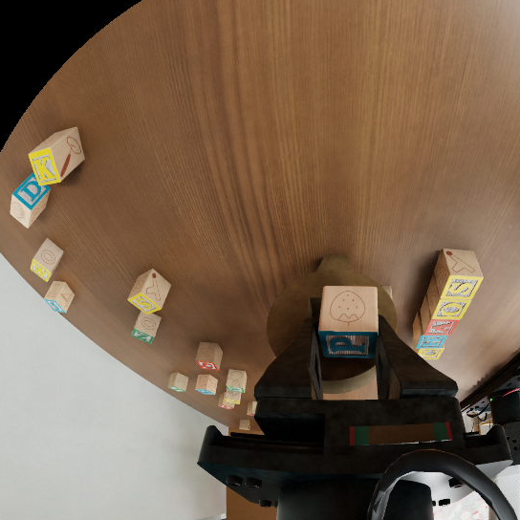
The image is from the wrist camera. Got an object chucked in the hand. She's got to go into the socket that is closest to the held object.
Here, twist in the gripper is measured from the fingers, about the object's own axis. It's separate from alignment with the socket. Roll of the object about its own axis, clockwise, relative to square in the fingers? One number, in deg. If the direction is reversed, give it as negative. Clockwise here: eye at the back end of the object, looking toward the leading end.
1.6
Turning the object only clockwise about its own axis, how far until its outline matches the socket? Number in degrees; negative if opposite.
-0.4
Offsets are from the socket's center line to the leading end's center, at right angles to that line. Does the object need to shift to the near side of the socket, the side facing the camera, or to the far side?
far
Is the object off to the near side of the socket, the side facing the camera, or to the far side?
near
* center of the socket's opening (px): (331, 317)
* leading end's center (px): (350, 336)
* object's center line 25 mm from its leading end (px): (349, 312)
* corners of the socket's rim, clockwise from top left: (308, 297), (356, 297), (356, 340), (303, 339)
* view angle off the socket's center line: 33.6 degrees
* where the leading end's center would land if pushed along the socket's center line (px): (350, 341)
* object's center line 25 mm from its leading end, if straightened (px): (349, 313)
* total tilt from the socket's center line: 1.1 degrees
